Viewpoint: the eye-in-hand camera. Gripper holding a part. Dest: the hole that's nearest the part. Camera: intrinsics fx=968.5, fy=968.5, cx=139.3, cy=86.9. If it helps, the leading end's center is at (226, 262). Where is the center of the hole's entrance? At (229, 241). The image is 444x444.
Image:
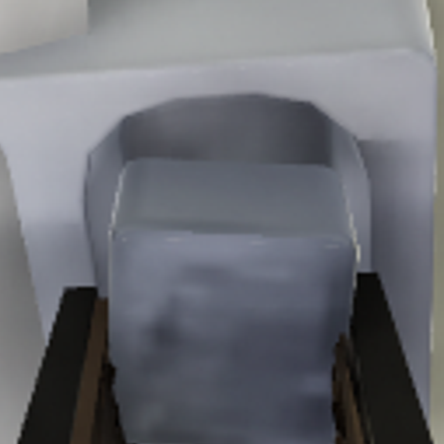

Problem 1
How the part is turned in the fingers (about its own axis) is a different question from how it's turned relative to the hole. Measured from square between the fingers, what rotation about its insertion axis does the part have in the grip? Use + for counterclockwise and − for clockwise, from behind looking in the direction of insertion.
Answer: -7°
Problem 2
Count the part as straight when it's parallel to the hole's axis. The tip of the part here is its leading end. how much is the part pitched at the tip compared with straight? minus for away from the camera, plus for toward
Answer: -3°
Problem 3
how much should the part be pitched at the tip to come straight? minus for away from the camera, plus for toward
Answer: +3°
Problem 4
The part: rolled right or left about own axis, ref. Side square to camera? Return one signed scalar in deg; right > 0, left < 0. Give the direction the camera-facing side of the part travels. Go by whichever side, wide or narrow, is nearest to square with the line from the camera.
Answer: 3
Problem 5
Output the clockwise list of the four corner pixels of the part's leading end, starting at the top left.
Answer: (122, 151), (343, 161), (321, 364), (121, 353)
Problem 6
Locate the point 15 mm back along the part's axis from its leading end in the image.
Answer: (227, 337)
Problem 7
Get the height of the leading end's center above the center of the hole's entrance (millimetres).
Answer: 5 mm
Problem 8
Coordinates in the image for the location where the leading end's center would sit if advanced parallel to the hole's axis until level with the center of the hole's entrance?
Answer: (225, 242)
